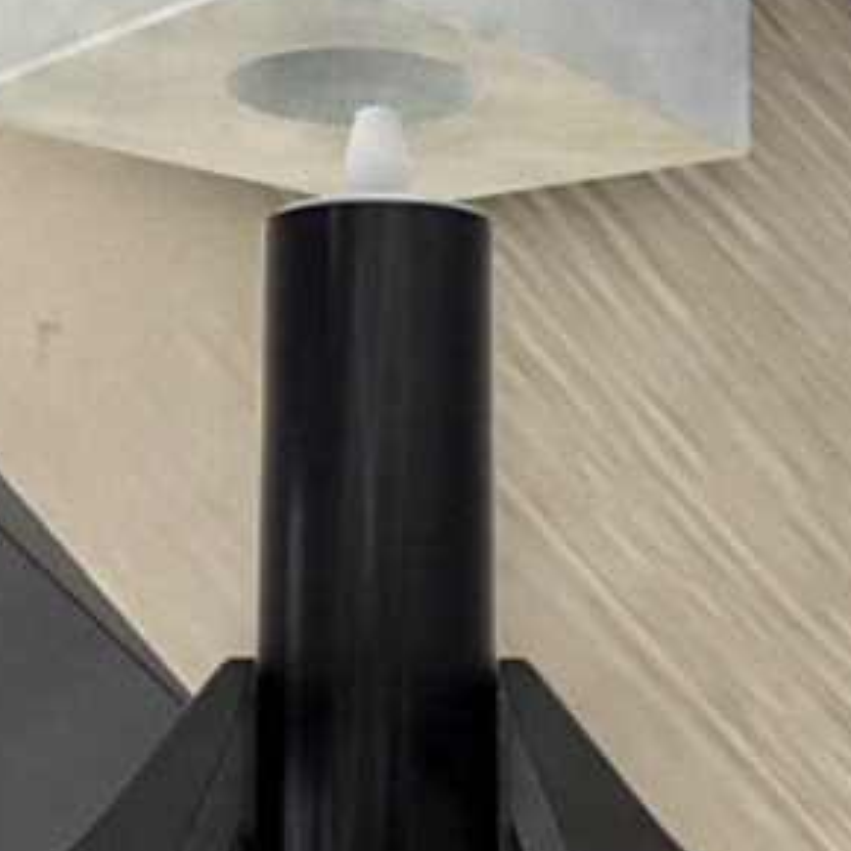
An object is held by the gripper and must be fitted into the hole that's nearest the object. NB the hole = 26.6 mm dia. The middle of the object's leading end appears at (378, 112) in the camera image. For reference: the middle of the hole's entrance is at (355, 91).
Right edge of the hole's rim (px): (485, 94)
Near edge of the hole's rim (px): (354, 47)
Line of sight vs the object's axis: 73°
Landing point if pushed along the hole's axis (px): (378, 97)

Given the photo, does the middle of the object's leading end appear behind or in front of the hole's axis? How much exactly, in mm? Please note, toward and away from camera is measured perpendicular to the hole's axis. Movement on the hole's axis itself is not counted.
Behind, 1.9 mm

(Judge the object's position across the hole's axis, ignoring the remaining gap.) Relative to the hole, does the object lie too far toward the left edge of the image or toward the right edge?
It lies too far toward the right edge.

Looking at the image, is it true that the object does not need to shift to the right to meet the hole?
Yes

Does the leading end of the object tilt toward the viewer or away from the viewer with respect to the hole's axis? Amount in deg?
Away, 1°

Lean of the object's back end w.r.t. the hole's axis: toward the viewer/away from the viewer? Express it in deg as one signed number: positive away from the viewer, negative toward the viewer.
-1
